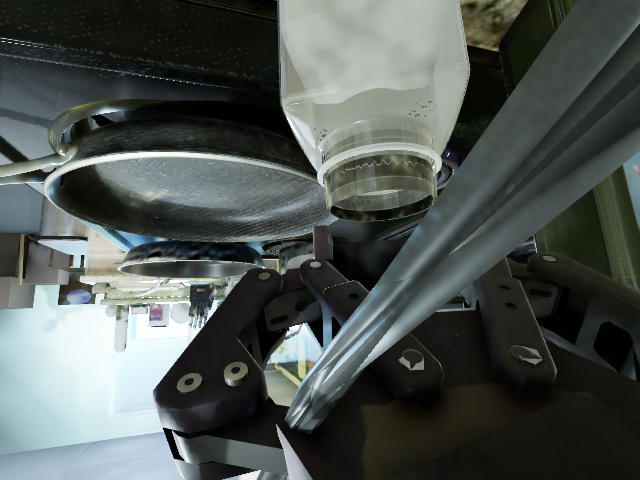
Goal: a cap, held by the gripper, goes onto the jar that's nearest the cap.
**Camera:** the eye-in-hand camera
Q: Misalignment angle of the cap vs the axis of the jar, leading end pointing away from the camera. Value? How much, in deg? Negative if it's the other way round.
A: -7
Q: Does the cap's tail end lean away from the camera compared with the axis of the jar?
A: Yes
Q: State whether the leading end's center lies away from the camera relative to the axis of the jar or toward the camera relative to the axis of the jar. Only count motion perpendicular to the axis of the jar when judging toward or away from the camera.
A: Away
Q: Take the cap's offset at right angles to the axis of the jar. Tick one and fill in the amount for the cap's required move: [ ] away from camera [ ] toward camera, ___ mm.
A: Toward camera, 8 mm
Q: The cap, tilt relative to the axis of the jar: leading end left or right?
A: Right
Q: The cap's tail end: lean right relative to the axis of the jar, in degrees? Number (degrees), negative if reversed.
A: -2
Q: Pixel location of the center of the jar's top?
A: [380, 207]
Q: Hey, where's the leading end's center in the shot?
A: [384, 244]
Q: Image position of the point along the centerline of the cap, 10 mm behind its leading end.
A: [385, 265]
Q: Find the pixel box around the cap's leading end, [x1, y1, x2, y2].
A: [325, 238, 447, 248]
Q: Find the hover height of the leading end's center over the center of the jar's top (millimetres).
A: 15
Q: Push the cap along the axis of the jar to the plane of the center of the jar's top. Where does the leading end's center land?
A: [381, 212]
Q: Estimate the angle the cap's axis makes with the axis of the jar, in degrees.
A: 7
